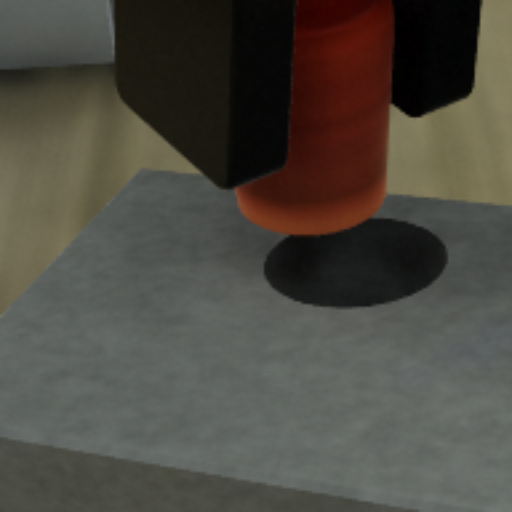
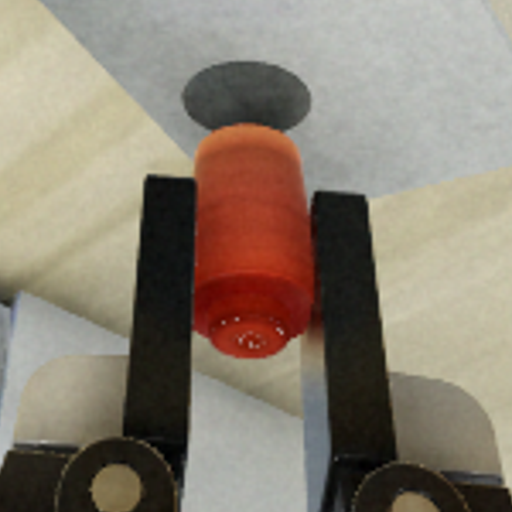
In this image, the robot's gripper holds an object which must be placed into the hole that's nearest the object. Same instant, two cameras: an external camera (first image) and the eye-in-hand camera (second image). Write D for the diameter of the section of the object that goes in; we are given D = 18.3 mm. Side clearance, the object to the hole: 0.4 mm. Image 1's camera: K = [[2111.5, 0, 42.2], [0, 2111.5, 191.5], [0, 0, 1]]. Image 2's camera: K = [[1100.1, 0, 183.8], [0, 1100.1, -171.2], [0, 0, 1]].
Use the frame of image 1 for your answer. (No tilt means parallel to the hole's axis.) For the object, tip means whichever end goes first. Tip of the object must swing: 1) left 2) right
2
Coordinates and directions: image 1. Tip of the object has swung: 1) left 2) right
1
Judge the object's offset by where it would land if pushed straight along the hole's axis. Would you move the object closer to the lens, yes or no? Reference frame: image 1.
Yes
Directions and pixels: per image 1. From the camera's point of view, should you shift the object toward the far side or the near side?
The near side
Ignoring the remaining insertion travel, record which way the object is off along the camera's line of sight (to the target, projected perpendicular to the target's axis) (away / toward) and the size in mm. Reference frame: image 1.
Away, 4 mm
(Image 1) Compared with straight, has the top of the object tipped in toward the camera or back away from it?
It has tipped 4 degrees in toward the camera.
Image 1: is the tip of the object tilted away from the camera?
yes
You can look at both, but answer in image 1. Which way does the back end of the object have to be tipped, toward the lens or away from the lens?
Away from the lens
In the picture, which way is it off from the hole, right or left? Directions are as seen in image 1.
left
